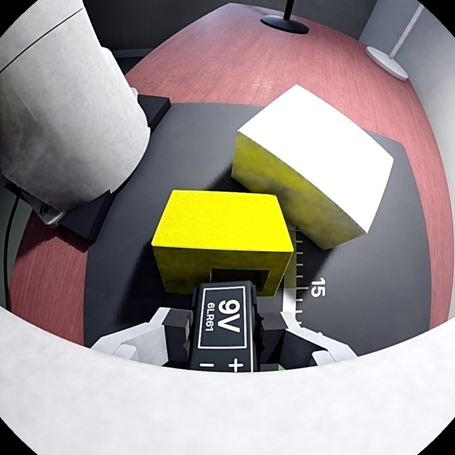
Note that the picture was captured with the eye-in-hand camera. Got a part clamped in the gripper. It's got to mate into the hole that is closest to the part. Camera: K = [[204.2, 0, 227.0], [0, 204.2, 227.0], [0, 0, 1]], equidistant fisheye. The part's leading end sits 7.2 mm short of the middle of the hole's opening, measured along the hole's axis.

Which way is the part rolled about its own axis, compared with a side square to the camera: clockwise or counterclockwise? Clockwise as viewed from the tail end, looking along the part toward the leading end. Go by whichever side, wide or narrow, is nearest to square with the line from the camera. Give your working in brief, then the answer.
Across its leading end, its midline runs from (200, 290) to (255, 287)
Square to the camera, that would run from (199, 288) to (255, 290)
So it's rolled about 9° counterclockwise
=> counterclockwise
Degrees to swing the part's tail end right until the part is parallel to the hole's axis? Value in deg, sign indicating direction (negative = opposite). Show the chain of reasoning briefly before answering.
Leading end at (227, 289)
30 mm back along its center line: (225, 346)
If it were straight, that would be at (227, 345)
The difference has a component of 1.2 px left
At about 2.31 px/mm, that's 1.2 / 2.31 = 0.5 mm
Its tail end leans asin(0.5 / 30) = 1° that way, so its leading end points right
=> 1
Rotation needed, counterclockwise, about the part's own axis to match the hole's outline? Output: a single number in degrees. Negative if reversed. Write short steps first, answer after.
Across its leading end, its midline runs from (200, 290) to (255, 287)
Matched to the hole, that would run from (199, 288) to (255, 290)
So it's rolled about 11° counterclockwise
=> -11
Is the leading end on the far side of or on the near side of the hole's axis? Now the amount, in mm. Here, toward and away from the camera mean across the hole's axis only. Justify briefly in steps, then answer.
Leading end at (227, 289), hole at (238, 281)
Gap along the axis ≈ 7.2 mm
Pushed straight in, it lands at (227, 278)
Its miss has a component of 3.3 px to the near side
Scale that way ≈ 1.05 px/mm
Offset = 3.3 / 1.05 = 3.1 mm
=> near side, 3.1 mm
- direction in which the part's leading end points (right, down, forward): [0.02, -0.65, 0.76]
